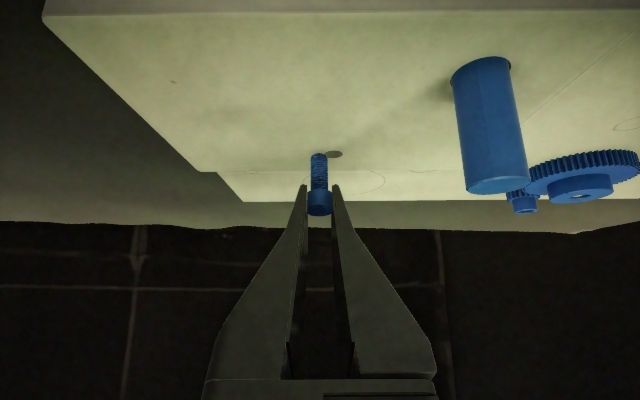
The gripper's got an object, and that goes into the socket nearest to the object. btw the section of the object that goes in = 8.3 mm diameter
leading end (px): (319, 158)
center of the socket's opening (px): (333, 154)
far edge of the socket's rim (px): (333, 158)
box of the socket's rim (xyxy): [324, 150, 342, 158]
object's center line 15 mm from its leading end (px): (319, 184)
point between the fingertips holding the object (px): (320, 194)
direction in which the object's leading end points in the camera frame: [-0.02, -0.89, 0.46]
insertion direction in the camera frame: [-0.01, -0.96, 0.27]
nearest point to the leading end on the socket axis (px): (333, 158)
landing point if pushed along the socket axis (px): (319, 153)
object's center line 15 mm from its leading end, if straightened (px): (319, 187)

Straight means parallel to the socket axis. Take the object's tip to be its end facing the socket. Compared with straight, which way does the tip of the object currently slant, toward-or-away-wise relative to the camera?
Away from the camera

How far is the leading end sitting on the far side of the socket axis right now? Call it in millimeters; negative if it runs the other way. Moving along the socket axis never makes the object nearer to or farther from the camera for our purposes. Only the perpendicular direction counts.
-1.2

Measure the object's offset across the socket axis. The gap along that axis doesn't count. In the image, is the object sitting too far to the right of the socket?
No

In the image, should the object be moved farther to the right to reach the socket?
Yes
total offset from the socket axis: 7.2 mm
